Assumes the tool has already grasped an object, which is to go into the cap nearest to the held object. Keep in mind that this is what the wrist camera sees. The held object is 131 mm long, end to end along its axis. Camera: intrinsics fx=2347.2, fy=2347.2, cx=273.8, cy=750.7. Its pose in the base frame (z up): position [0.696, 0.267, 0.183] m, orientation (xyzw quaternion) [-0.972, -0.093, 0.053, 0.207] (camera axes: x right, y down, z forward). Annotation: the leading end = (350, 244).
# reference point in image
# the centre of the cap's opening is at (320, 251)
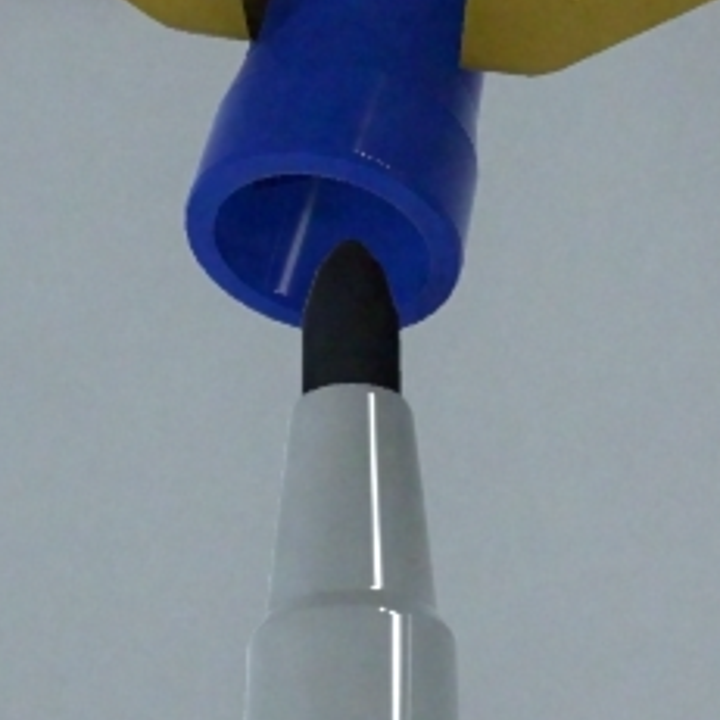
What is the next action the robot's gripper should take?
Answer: Tilt the object's back end 12 deg to the left and 6 deg toward the viewer, pivoting on its leading end. Move the object 4.6 mm away from the viewer. Then guide it straight in.

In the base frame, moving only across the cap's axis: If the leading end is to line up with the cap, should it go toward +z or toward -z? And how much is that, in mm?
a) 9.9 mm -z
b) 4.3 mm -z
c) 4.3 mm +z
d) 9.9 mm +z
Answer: b

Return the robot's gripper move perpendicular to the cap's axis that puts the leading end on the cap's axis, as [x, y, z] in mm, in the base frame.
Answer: [-2.1, -0.2, -4.3]

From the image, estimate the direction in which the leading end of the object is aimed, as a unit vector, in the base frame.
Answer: [-0.19, 0.98, 0.10]
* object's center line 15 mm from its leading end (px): (352, 539)
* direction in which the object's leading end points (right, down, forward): [0.01, -0.95, 0.32]
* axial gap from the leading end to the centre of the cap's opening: 2.7 mm
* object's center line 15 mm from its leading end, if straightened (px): (284, 512)
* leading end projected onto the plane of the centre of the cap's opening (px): (361, 199)
